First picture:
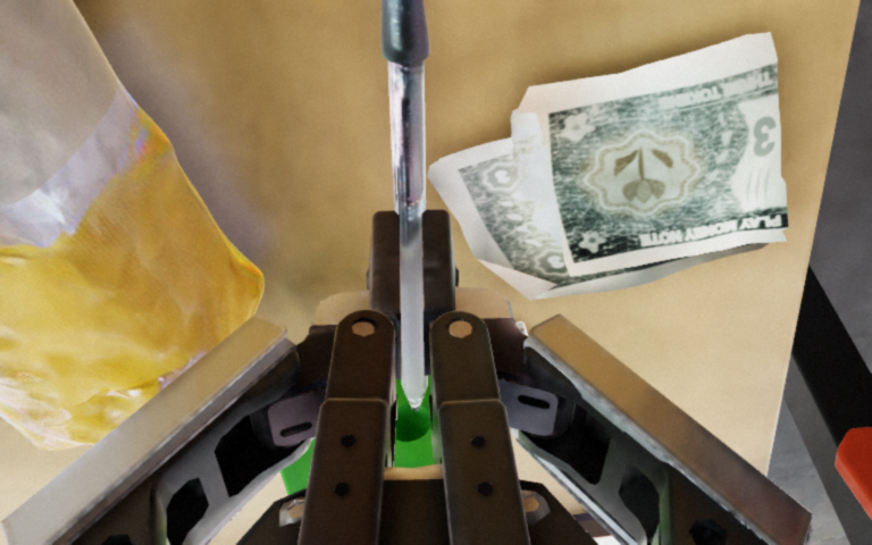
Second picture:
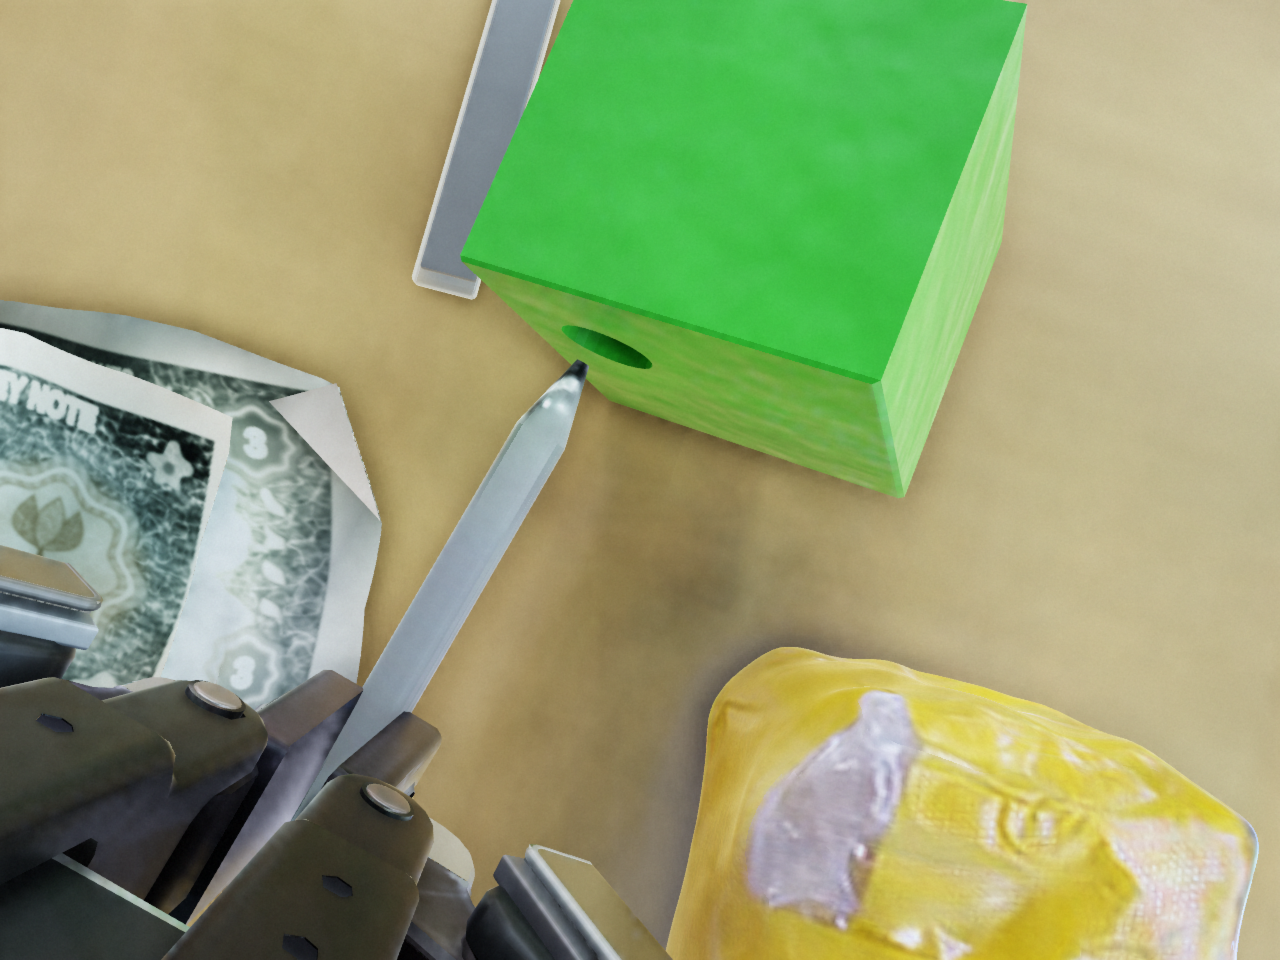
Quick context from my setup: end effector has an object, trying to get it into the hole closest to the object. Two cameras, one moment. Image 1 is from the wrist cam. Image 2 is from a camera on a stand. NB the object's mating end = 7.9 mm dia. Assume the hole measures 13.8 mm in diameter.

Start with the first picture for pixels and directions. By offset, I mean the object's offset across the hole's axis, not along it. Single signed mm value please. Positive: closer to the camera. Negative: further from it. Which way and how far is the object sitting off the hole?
-2.1
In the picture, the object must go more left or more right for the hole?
More left
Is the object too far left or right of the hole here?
right
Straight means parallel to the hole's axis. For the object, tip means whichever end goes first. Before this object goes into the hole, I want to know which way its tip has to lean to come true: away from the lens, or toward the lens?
Away from the lens
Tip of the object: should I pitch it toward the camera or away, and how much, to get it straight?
Away, 3°
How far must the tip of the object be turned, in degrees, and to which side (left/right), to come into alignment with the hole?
8 degrees, right
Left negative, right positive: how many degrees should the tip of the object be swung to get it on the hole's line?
8°
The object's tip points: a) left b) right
a
